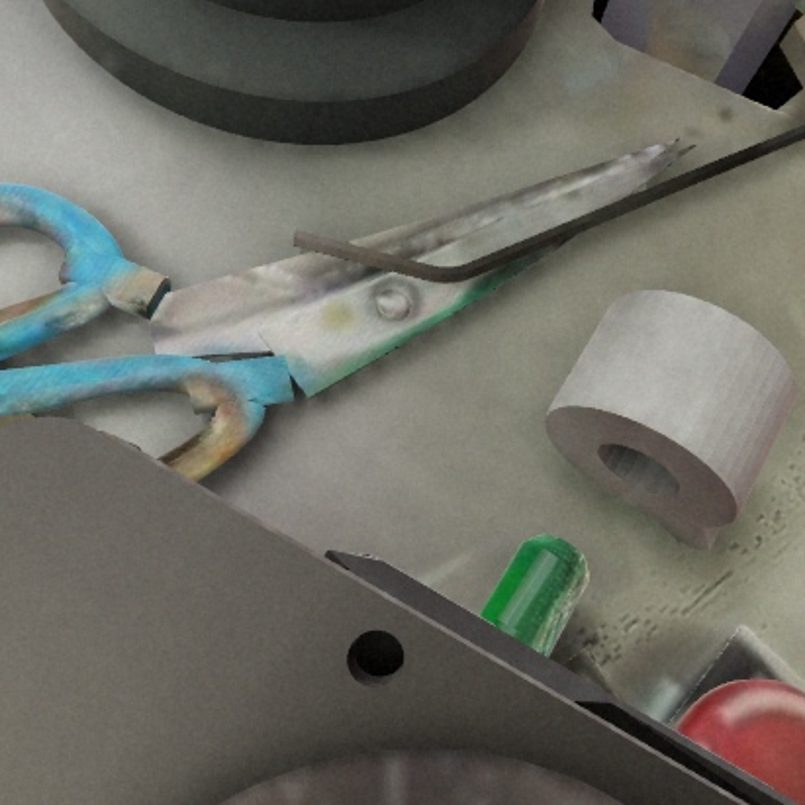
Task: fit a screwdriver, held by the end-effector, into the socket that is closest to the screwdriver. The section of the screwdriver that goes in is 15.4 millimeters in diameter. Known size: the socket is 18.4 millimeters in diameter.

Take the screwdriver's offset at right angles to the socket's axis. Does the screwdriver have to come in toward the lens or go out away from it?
in
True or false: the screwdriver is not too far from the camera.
False
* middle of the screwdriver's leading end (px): (564, 544)
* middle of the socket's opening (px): (638, 470)
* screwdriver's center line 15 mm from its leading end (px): (527, 610)
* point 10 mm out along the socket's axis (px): (615, 511)
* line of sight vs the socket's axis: 69 deg
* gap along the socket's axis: 20.4 mm
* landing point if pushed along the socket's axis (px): (611, 459)
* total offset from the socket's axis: 6.0 mm
